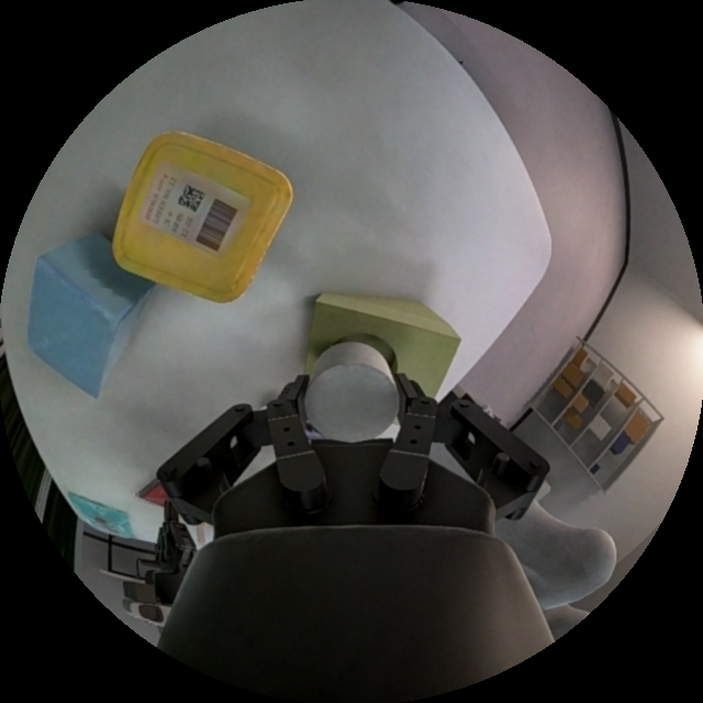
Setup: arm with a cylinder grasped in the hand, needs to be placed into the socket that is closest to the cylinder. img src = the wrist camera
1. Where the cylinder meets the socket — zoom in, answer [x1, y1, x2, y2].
[310, 310, 450, 450]
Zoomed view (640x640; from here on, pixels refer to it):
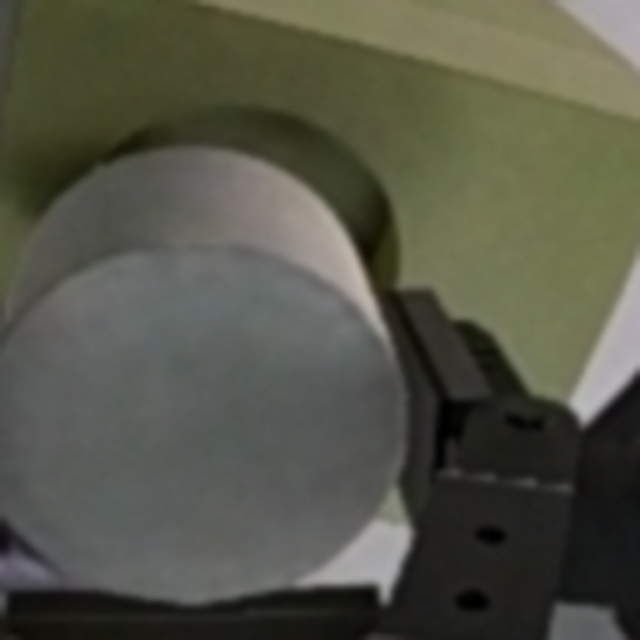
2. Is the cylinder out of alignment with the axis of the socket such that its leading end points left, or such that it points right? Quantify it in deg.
5° left
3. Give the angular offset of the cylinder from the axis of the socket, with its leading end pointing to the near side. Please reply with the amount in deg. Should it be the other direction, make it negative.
-7
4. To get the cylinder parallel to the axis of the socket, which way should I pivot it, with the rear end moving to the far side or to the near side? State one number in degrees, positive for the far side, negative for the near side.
7
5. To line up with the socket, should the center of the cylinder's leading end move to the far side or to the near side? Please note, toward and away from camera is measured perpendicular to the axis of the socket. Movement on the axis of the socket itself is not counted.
Near side
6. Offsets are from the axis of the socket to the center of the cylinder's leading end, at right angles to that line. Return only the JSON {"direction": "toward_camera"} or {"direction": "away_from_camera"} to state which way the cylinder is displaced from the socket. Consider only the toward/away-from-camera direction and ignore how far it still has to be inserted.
{"direction": "away_from_camera"}
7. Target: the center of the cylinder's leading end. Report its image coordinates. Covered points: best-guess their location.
[188, 313]
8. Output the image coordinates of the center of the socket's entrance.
[233, 260]
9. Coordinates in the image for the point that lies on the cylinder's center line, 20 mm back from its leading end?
[190, 377]
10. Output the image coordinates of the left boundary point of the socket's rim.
[69, 236]
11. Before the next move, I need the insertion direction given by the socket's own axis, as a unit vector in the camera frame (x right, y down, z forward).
[0.09, -0.44, 0.89]
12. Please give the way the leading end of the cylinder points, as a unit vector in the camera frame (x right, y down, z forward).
[-0.02, -0.33, 0.94]
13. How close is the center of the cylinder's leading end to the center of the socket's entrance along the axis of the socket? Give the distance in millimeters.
15.1 mm
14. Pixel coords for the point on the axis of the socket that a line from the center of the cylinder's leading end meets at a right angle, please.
[228, 309]
